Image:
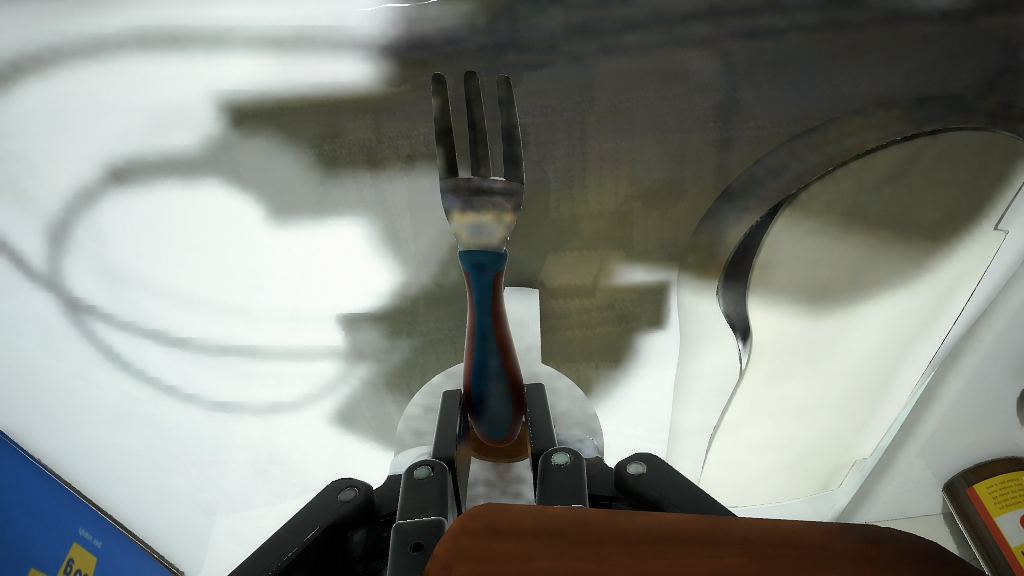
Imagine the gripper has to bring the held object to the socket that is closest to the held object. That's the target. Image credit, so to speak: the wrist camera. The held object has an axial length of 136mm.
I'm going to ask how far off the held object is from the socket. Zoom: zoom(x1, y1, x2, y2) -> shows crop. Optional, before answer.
zoom(370, 250, 620, 500)
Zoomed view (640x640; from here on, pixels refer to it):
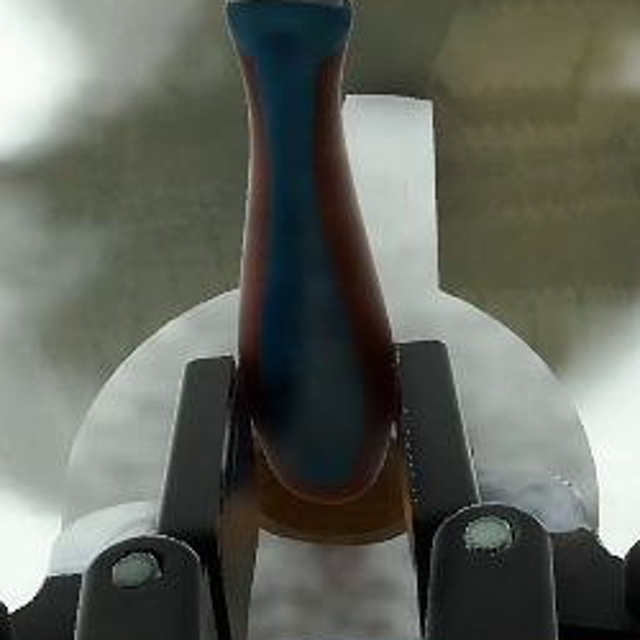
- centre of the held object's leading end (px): (327, 493)
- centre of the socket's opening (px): (330, 482)
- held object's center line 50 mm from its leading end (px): (310, 250)
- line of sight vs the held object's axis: 33°
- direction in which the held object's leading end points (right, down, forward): [0.02, 0.73, 0.69]
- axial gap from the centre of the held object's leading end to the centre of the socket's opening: 3 mm
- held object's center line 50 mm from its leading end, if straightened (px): (314, 267)
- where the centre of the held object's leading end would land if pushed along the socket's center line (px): (327, 504)

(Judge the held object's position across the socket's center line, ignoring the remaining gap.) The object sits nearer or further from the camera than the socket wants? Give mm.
Nearer, 3 mm.

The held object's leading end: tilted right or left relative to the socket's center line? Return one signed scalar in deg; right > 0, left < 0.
0

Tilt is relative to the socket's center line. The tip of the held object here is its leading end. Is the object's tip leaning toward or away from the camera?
It's leaning toward the camera.

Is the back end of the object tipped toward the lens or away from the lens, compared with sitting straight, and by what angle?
Away from the lens, 3°
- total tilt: 3°
